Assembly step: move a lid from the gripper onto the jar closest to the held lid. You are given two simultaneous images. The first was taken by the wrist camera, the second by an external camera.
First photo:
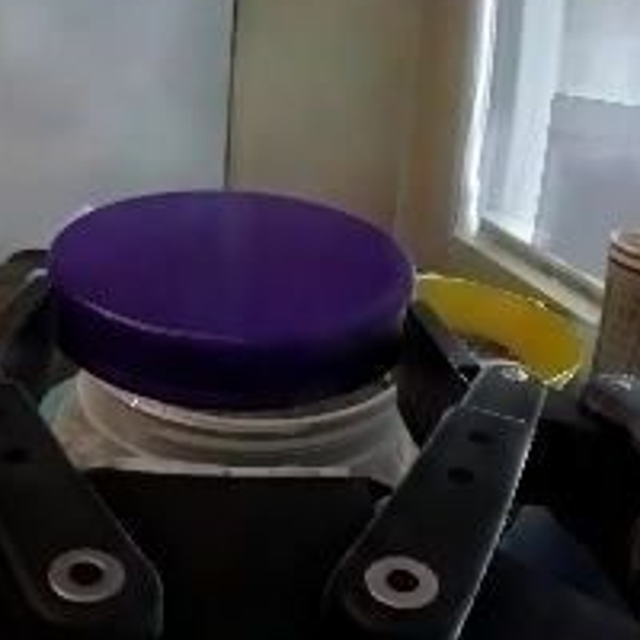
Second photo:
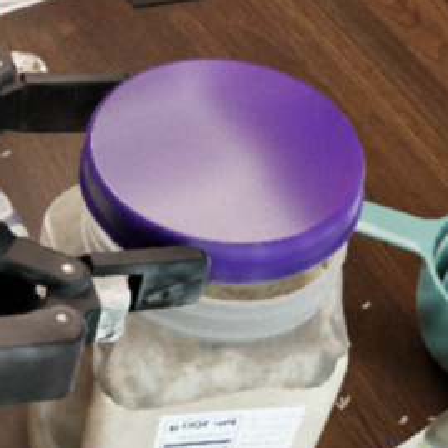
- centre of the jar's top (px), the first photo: (250, 328)
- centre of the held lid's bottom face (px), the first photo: (229, 297)
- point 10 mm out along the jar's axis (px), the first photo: (252, 292)
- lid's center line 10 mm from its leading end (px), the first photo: (231, 261)
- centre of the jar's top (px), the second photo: (221, 207)
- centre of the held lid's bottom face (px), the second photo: (223, 178)
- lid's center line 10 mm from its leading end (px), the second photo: (226, 156)
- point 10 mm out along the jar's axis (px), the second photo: (226, 186)
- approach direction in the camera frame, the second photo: [-0.24, 0.64, 0.73]
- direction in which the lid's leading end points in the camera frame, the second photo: [-0.15, 0.63, 0.76]
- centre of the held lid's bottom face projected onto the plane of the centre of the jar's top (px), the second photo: (218, 195)
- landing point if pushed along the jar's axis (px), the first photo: (228, 325)

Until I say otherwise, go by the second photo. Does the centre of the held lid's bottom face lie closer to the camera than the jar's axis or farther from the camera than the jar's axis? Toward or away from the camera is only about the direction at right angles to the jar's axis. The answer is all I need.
farther

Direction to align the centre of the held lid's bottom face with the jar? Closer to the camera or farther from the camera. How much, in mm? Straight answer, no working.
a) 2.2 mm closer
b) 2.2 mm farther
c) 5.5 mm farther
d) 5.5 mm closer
d

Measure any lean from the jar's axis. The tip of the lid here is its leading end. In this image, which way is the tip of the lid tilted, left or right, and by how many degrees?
Right, 5 degrees

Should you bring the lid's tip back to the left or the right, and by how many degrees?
The left, 5°

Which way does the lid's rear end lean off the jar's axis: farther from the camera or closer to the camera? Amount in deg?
2 degrees closer

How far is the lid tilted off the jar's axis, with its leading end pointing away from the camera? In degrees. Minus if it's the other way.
2

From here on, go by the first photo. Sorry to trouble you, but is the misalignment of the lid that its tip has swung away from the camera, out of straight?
Yes

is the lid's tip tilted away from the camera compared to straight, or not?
yes
